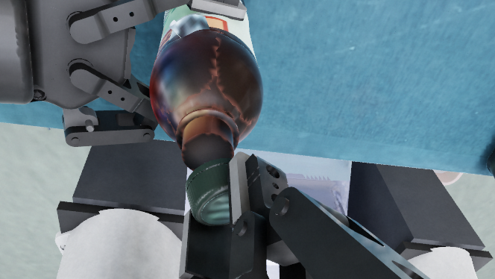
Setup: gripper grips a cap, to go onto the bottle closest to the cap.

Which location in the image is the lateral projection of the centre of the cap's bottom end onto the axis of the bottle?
[208, 181]
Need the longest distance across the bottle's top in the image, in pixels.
53 px
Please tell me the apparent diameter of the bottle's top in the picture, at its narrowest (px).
42 px
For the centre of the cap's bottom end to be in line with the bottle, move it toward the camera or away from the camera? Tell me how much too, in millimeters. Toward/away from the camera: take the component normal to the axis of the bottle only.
Away, 0.7 mm
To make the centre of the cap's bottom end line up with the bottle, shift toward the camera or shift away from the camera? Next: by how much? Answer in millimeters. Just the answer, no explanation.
Away, 0.7 mm
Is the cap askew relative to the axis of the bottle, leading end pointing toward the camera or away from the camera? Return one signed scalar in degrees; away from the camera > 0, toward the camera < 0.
-10
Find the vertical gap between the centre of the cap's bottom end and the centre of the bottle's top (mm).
19.1 mm
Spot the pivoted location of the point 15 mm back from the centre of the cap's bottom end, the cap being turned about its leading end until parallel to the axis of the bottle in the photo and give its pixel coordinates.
[217, 204]
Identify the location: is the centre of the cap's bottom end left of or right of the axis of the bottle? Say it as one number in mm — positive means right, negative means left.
3.8
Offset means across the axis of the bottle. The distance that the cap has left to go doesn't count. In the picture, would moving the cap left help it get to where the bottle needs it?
Yes
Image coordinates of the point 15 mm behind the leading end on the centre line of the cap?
[227, 207]
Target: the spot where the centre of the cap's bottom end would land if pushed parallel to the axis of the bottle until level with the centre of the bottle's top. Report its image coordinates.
[216, 153]
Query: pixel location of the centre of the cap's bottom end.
[216, 180]
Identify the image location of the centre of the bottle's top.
[208, 155]
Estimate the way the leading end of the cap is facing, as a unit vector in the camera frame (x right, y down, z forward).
[-0.33, -0.80, 0.50]
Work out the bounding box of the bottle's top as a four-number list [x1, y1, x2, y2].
[181, 132, 234, 175]
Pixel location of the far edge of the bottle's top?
[208, 175]
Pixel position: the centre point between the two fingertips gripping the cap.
[229, 202]
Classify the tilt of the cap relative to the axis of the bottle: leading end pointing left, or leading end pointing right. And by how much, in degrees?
Left, 16°
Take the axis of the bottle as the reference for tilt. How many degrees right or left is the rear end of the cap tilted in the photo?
16° right.
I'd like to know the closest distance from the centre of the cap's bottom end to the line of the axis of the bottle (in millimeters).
3.9 mm
